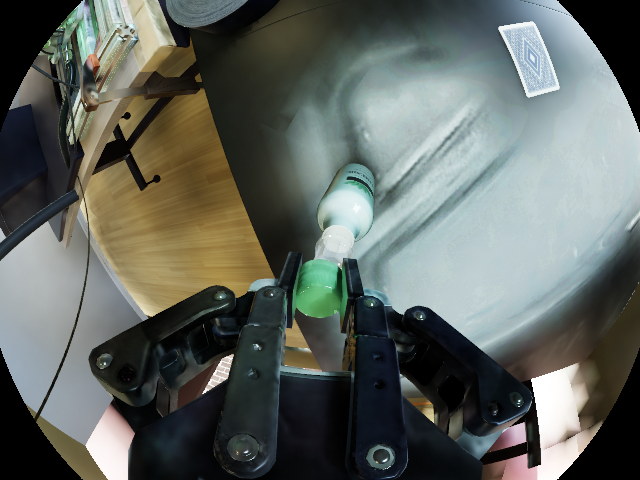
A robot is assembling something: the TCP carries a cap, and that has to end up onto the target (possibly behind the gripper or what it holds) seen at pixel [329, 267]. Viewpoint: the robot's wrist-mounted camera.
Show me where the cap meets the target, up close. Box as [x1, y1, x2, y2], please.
[260, 240, 370, 350]
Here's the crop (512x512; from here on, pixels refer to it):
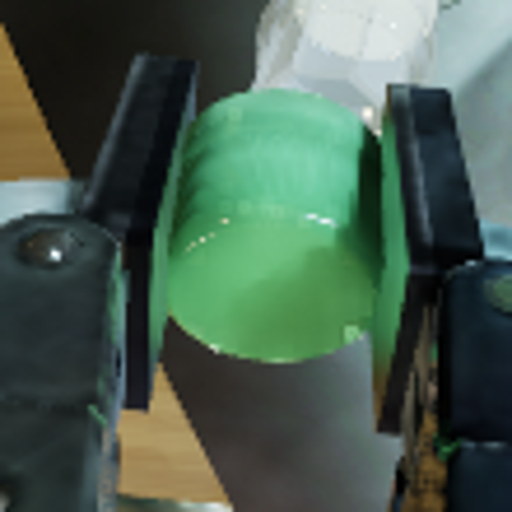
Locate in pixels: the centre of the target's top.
[322, 129]
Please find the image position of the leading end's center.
[279, 170]
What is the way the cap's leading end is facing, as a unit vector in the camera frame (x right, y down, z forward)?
[0.04, -0.55, 0.84]
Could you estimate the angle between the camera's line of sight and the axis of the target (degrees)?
41.1
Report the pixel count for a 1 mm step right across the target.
7.8
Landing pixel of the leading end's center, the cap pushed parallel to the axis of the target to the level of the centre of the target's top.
[300, 108]
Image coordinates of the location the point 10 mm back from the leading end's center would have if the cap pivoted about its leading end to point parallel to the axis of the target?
[259, 229]
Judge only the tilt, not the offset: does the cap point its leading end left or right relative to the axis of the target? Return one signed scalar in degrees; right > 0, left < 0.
-10.5
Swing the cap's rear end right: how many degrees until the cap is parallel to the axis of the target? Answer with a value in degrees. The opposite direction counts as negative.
-10.5
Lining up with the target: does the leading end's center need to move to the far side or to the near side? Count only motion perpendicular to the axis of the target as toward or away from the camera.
far side
